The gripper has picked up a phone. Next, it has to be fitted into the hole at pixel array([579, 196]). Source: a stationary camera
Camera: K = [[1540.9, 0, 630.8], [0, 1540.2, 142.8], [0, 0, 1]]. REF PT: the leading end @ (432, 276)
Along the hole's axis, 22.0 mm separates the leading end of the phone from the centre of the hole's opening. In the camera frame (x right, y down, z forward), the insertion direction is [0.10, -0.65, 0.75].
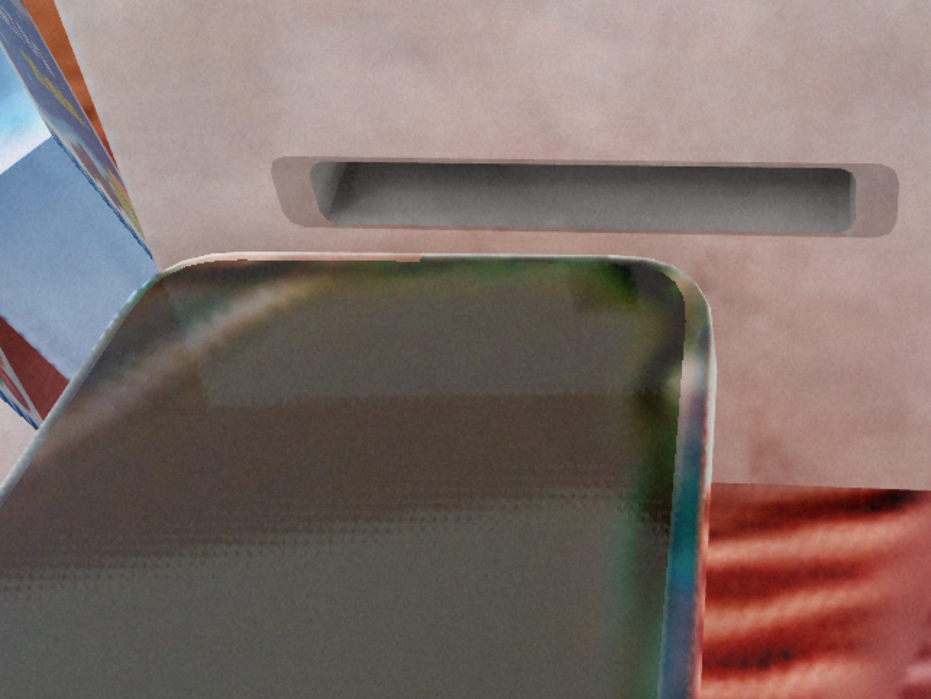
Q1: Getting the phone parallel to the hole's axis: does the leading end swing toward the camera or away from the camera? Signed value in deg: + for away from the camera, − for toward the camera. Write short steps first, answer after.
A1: If it were straight, the phone would be seen about 48° from end-on
It's seen about 45° from end-on
Its rear end leans 48 - 45 = 3° toward the camera, so its leading end points away from the camera
Answer: -3
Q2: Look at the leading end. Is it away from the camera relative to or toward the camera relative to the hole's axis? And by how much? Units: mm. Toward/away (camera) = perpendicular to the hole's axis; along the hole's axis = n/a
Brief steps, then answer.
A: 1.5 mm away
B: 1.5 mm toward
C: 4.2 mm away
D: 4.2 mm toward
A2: Leading end at (432, 276), hole at (579, 196)
Gap along the axis ≈ 22.0 mm
Pushed straight in, it lands at (467, 146)
Its miss has a component of 25.3 px toward the camera
Scale that way ≈ 5.96 px/mm
Offset = 25.3 / 5.96 = 4.2 mm
Answer: D
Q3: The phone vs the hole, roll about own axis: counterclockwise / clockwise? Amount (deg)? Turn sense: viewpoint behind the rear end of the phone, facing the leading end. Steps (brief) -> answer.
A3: Across its leading end, its midline runs from (201, 273) to (676, 278)
Matched to the hole, that would run from (198, 265) to (677, 287)
So it's rolled about 3° counterclockwise
Answer: Counterclockwise, 3°
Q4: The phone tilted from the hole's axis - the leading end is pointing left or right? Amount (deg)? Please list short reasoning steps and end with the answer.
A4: Leading end at (432, 276)
30 mm back along its center line: (357, 487)
If it were straight, that would be at (371, 500)
The difference has a component of 15.2 px left
At about 10.53 px/mm, that's 15.2 / 10.53 = 1.4 mm
Its rear end leans asin(1.4 / 30) = 3° that way, so its leading end points right
Answer: Right, 3°
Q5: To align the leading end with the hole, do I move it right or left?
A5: Right
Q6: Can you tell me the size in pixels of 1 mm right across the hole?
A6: 8.1
